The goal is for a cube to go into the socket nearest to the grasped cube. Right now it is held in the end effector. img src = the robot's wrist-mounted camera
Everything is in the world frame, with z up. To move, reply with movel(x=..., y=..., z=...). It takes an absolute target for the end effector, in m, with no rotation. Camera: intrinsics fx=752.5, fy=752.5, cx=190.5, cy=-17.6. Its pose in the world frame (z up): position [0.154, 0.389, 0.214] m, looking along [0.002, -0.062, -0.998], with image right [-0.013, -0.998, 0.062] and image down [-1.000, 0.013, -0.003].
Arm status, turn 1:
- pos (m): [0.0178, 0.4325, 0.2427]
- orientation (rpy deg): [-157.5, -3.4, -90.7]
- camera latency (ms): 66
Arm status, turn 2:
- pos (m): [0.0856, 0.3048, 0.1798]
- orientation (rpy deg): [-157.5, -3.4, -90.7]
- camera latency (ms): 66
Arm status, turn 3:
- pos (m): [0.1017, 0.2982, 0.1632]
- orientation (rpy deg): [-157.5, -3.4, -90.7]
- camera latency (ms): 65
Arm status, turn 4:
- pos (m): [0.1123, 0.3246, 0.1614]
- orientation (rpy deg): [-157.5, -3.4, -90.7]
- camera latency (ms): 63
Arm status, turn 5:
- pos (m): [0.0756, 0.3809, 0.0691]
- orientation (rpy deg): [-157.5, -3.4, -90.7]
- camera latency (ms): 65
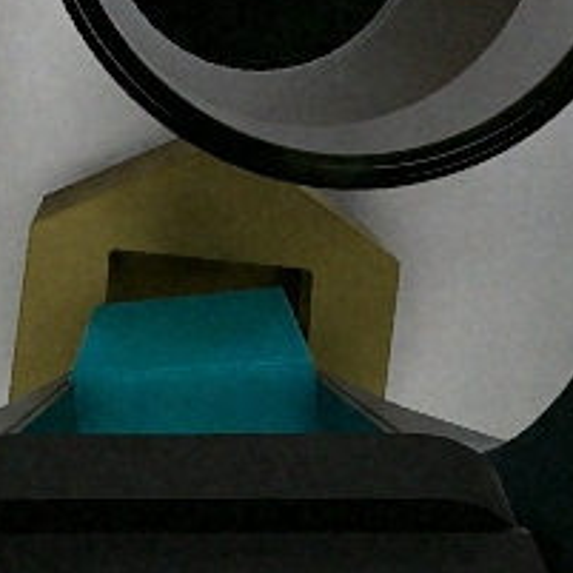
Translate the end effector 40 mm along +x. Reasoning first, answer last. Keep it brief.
Now at [0.0756, 0.3809, 0.0691]
Move by [0.0400, 0.0000, 0.0000]
x: 0.0756 + 0.0400 = 0.1156
y: 0.3809 + 0.0000 = 0.3809
z: 0.0691 + 0.0000 = 0.0691
Answer: movel(x=0.1156, y=0.3809, z=0.0691)

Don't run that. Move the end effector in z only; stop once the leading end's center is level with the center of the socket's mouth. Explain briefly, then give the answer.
Now at [0.0756, 0.3809, 0.0691]
Move by [0.0000, 0.0000, -0.0034]
x: 0.0756 + 0.0000 = 0.0756
y: 0.3809 + 0.0000 = 0.3809
z: 0.0691 - 0.0034 = 0.0657
Answer: movel(x=0.0756, y=0.3809, z=0.0657)

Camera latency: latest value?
65 ms
